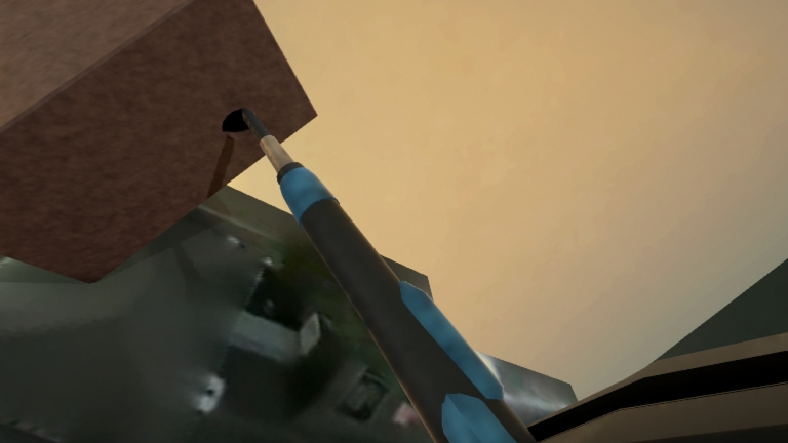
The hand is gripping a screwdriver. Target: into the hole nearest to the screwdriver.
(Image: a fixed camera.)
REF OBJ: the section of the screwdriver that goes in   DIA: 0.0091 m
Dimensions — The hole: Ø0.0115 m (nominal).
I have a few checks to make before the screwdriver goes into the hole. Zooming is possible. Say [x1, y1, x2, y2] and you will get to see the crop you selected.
[170, 40, 340, 210]
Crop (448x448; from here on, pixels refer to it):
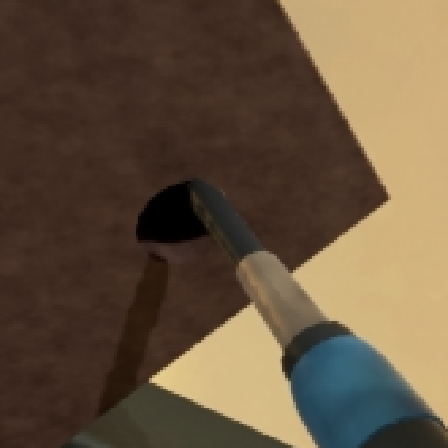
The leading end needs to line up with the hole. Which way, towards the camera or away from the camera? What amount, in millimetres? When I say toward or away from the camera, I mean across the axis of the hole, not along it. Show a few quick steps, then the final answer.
Leading end at (195, 183), hole at (184, 223)
Gap along the axis ≈ 1.7 mm
Pushed straight in, it lands at (188, 175)
Its miss has a component of 37.0 px towards the camera
Scale that way ≈ 6.9 px/mm
Offset = 37.0 / 6.9 = 5.4 mm
Answer: 5.4 mm away
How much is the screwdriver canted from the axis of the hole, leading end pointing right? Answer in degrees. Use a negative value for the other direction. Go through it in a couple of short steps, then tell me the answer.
Leading end at (195, 183)
30 mm back along its center line: (317, 352)
If it were straight, that would be at (330, 347)
The difference has a component of 12.9 px left
At about 9.9 px/mm, that's 12.9 / 9.9 = 1.3 mm
Its back end leans asin(1.3 / 30) = 2° that way, so its leading end points right
Answer: 2
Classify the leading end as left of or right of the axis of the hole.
right
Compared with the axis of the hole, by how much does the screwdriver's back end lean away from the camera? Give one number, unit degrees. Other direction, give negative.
-1
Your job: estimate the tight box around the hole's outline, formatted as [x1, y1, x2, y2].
[135, 180, 231, 264]
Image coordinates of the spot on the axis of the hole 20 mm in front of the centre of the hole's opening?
(267, 327)
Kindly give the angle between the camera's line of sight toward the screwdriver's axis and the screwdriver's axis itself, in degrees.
41
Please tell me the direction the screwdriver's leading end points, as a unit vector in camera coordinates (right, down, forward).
[-0.57, -0.69, 0.45]
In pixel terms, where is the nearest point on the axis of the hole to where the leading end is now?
(191, 231)
